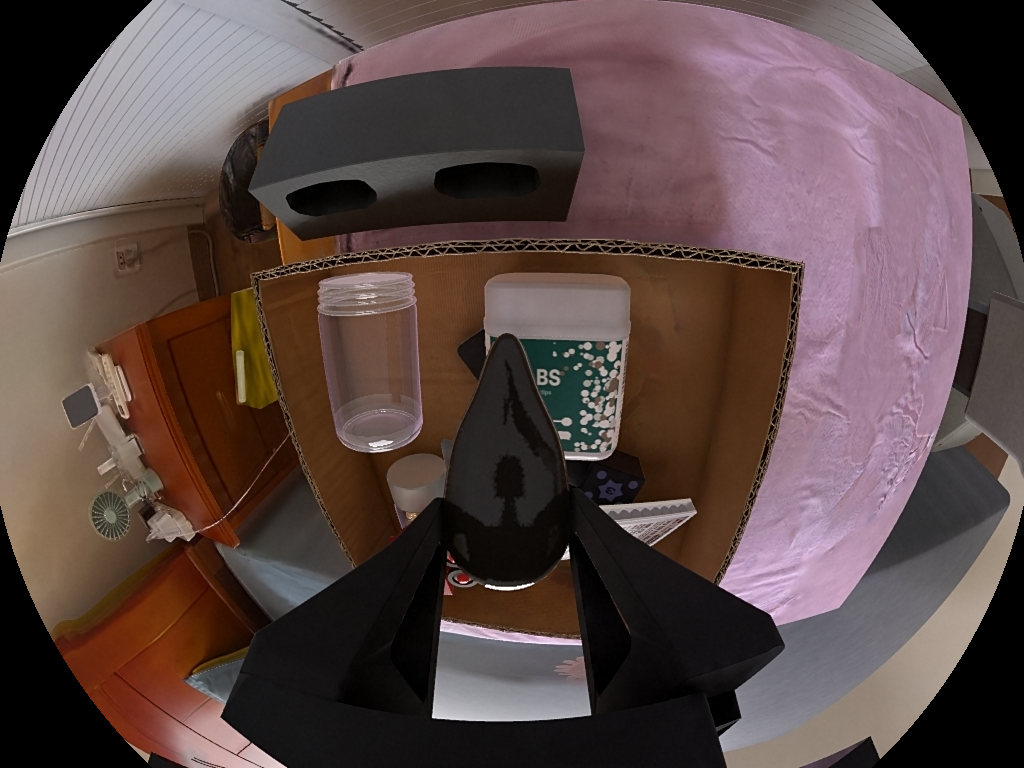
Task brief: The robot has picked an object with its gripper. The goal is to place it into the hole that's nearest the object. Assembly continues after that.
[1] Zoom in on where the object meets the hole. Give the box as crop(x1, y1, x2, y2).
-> crop(240, 80, 810, 650)
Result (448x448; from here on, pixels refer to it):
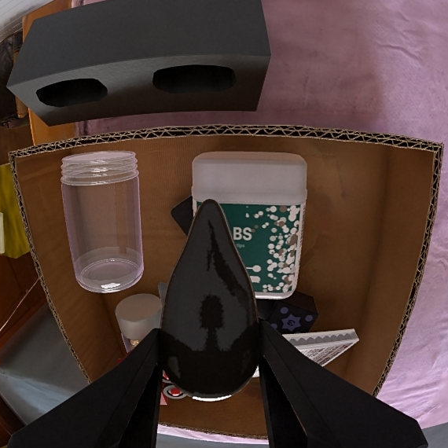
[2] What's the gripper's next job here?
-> Swing the object's back end 6 deg away from the camera, pivoting on its leading end. Move the object 0.74 cm left and 0.84 cm toward the camera. Then push it straight in.
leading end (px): (210, 199)
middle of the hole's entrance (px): (194, 79)
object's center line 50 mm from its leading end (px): (209, 315)
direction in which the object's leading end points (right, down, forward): [0.00, -0.97, 0.22]
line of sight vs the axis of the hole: 52 deg
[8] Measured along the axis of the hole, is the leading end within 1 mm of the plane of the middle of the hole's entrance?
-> no
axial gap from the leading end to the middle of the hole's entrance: 5.95 cm
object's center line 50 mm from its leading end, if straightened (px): (211, 314)
